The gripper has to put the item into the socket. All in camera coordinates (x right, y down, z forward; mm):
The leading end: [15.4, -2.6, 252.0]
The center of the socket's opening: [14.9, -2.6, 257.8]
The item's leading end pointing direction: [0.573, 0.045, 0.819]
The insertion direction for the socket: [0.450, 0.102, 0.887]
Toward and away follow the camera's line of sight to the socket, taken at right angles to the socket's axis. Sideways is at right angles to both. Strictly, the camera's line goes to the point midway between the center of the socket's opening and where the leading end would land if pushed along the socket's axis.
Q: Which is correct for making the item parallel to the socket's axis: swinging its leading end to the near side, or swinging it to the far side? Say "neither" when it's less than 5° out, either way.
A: Far side

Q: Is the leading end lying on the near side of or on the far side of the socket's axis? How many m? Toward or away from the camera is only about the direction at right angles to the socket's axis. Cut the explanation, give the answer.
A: 0.0031 m to the near side

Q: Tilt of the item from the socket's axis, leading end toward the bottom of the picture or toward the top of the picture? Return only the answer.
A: Up
